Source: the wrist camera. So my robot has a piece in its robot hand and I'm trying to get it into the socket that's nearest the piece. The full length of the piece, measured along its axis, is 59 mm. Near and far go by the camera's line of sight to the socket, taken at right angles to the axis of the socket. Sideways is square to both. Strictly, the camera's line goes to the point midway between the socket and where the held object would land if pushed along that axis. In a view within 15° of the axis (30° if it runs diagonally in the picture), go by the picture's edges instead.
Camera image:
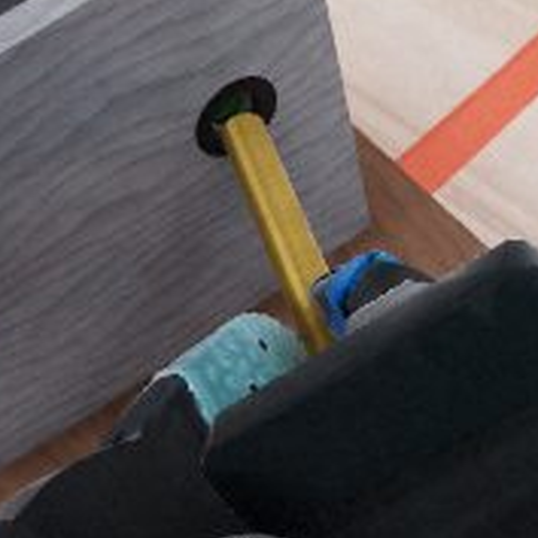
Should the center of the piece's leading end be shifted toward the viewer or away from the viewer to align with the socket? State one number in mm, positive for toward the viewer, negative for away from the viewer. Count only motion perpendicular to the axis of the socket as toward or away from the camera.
-4
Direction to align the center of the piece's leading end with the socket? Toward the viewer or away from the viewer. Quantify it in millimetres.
4 mm away
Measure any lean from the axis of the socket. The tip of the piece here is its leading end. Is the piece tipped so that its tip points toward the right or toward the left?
Its tip points toward the right.
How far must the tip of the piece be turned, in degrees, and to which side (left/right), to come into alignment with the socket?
15 degrees, left
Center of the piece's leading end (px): (241, 127)
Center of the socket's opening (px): (236, 116)
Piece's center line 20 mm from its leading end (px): (275, 210)
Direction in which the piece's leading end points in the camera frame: [-0.27, -0.62, 0.74]
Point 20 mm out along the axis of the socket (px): (297, 182)
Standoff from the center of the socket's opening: 6 mm
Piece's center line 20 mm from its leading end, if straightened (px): (304, 196)
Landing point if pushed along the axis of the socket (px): (225, 109)
